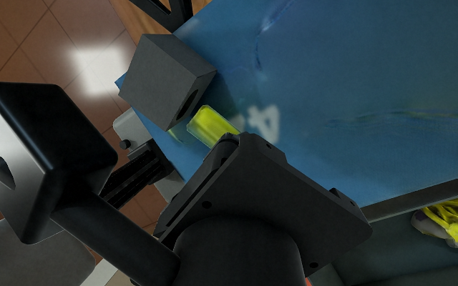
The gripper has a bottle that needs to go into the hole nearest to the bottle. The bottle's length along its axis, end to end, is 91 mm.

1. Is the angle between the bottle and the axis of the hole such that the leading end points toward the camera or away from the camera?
Toward

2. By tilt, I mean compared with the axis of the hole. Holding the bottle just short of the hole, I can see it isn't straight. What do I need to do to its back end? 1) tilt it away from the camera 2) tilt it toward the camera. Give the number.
2

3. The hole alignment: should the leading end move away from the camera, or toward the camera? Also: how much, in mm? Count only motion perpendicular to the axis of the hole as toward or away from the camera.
Hard to tell from this view: somewhere between 9.0 mm toward and 6.0 mm away. I'd look again from closer, or from another side.
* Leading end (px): (194, 115)
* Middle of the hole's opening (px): (187, 105)
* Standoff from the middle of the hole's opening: 9.1 mm
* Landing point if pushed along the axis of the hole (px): (185, 108)
